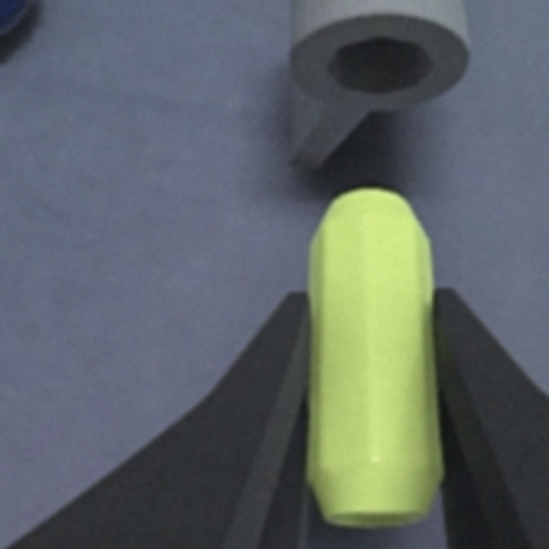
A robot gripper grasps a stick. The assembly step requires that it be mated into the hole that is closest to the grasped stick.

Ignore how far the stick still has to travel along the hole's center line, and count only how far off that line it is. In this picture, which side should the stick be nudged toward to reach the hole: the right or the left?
It should be nudged toward the right.
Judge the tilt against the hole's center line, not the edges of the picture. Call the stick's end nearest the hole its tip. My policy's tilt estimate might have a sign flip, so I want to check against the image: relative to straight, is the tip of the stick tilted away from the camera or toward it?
The tip is tilted away from the camera.
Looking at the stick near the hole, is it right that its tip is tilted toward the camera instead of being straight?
No
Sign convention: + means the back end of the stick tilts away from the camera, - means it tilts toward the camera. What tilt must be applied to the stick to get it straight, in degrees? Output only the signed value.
+12
